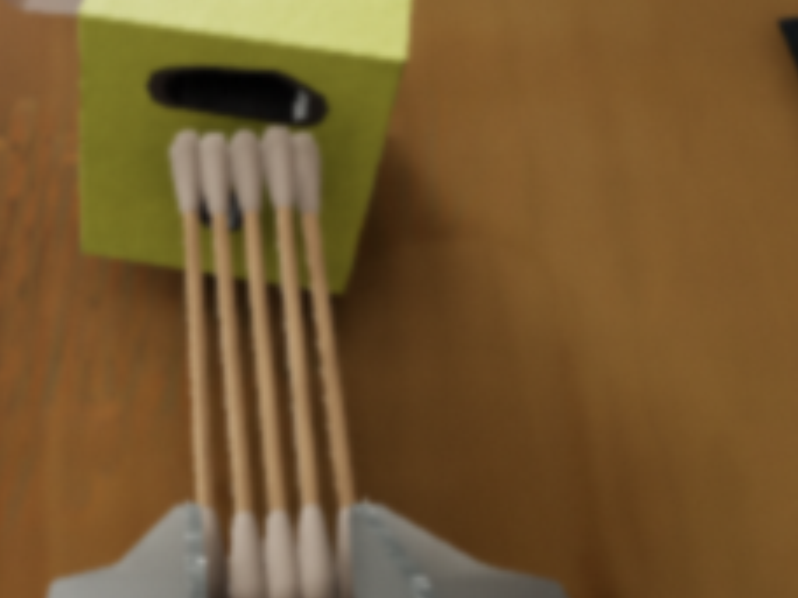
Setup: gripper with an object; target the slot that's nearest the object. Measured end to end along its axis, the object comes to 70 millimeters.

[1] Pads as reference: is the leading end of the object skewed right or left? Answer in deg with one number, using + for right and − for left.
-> -3

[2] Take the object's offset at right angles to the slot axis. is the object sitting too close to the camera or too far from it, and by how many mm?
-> too far from the camera, 1 mm

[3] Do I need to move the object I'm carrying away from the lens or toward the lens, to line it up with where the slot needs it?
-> I need to move it toward the lens.

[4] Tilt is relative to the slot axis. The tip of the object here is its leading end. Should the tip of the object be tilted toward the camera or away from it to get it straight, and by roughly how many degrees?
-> Away from the camera, 13°

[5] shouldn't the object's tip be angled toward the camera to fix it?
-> no

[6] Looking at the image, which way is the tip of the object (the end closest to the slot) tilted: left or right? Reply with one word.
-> left

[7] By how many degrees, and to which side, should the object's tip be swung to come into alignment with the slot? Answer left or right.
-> 14 degrees, right
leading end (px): (243, 130)
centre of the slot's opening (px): (237, 91)
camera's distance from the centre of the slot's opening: 16.6 cm
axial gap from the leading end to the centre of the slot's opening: 7 mm
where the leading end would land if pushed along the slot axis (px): (249, 101)
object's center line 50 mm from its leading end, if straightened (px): (184, 405)
